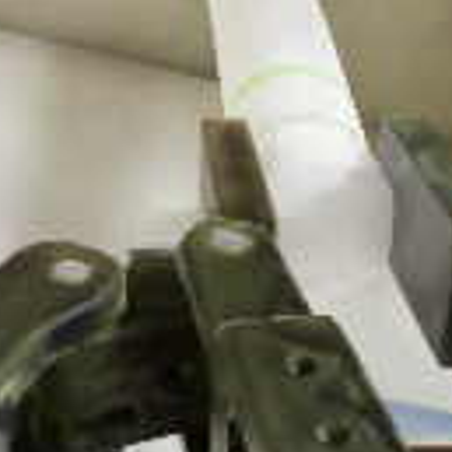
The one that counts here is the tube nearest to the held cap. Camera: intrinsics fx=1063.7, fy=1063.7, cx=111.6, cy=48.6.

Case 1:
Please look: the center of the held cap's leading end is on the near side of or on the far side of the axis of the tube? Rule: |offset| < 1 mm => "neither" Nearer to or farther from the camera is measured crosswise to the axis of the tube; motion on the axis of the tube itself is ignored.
Near side
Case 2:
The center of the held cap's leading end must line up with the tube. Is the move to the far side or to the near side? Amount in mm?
Far side, 3 mm
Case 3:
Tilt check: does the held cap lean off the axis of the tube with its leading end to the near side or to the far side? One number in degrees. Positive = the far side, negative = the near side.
13
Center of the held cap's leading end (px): (305, 191)
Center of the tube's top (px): (301, 166)
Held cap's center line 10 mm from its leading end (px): (315, 216)
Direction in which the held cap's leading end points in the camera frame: [0.01, -0.27, 0.96]
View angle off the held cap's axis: 25 degrees
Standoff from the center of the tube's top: 11 mm
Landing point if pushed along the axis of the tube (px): (295, 154)
